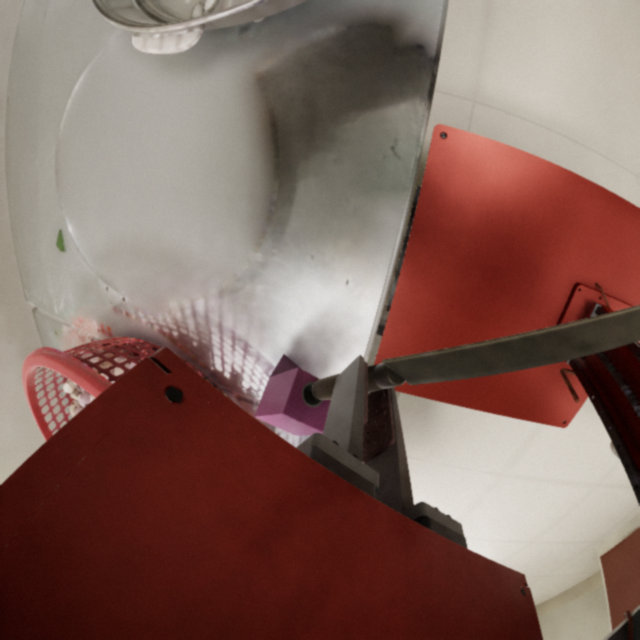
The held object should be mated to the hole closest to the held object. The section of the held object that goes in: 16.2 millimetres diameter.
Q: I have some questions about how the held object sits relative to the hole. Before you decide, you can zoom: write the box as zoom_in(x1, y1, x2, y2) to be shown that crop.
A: zoom_in(280, 340, 380, 440)
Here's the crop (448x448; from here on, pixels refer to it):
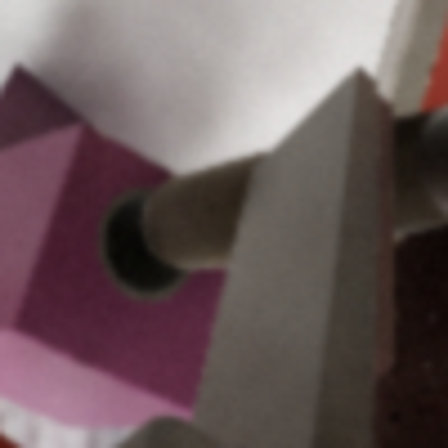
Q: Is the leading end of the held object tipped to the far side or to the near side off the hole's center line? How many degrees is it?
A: 11° to the far side
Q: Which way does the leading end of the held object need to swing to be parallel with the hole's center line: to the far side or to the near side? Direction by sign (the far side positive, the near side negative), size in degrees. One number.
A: -11
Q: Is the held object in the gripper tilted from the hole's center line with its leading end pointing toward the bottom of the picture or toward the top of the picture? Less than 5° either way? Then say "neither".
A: neither
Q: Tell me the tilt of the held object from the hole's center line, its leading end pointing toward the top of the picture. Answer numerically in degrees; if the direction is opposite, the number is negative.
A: 0
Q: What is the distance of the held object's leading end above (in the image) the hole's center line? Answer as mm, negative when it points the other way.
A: 2.2
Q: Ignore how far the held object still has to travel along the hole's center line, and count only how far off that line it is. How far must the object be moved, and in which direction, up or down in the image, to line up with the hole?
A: 2.2 mm down
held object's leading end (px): (180, 224)
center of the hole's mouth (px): (147, 244)
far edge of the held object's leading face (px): (218, 216)
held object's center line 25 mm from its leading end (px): (245, 210)
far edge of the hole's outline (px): (186, 235)
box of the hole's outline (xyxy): [105, 196, 187, 292]
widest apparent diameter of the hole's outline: 97 px
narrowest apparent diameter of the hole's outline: 81 px
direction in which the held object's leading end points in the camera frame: [-0.40, 0.28, 0.87]
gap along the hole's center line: 9.8 mm
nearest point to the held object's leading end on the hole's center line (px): (178, 237)
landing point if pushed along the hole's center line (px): (148, 231)
